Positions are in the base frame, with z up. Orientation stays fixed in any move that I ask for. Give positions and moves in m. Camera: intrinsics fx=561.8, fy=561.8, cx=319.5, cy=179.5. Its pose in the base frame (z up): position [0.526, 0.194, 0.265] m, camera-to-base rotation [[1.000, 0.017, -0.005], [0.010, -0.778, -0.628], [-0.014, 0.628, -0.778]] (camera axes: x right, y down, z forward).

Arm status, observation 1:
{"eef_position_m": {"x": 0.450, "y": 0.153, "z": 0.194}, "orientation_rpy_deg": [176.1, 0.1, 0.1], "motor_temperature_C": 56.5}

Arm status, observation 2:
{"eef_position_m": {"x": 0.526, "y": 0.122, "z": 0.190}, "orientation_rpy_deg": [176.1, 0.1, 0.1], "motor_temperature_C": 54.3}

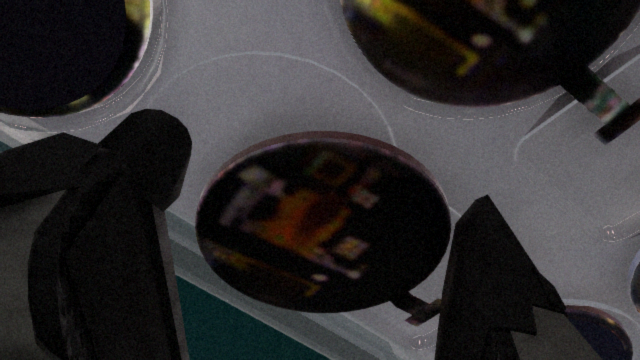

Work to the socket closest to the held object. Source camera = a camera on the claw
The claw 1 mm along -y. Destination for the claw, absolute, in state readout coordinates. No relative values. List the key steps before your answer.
Now at {"x": 0.526, "y": 0.122, "z": 0.190}
Move by {"x": 0.000, "y": -0.001, "z": 0.000}
x: 0.526 + 0.000 = 0.526
y: 0.122 - 0.001 = 0.121
z: 0.190 + 0.000 = 0.190
=> {"x": 0.526, "y": 0.121, "z": 0.190}

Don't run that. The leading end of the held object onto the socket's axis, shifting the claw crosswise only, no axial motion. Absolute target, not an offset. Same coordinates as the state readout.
{"x": 0.515, "y": 0.129, "z": 0.190}
